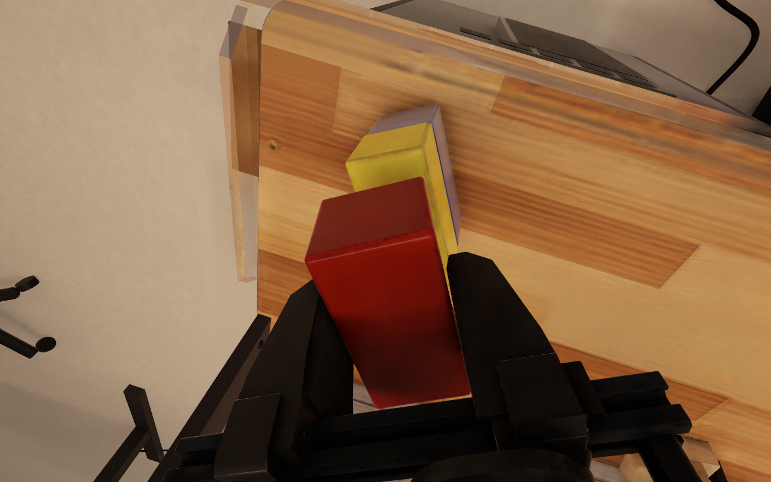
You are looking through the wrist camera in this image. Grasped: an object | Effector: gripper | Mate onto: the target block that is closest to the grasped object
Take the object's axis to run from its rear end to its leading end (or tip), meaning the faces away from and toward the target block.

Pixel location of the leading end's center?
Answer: (396, 268)

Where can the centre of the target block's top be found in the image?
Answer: (403, 230)

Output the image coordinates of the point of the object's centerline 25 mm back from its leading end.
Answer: (398, 326)

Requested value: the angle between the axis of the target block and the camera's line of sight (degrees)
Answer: 34.2 degrees

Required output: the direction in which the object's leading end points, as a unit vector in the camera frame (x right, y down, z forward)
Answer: [0.00, -0.56, 0.83]

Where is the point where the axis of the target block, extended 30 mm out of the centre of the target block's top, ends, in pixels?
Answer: (387, 283)

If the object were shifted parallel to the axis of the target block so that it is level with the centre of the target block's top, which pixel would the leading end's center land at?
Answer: (407, 230)

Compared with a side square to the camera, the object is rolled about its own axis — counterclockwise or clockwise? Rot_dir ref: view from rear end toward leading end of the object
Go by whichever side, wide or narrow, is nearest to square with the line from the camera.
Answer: Counterclockwise

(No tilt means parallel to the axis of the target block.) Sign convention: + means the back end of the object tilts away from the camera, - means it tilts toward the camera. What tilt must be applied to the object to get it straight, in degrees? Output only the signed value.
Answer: +3.2

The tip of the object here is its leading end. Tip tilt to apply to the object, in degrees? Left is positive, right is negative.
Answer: -11.2°

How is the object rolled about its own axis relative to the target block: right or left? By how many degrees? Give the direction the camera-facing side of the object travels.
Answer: Right, 0.9 degrees

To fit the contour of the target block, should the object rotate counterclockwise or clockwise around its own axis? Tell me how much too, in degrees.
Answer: Counterclockwise, 0.9 degrees

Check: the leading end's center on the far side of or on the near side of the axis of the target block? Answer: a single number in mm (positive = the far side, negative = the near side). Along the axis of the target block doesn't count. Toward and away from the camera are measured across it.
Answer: -0.5
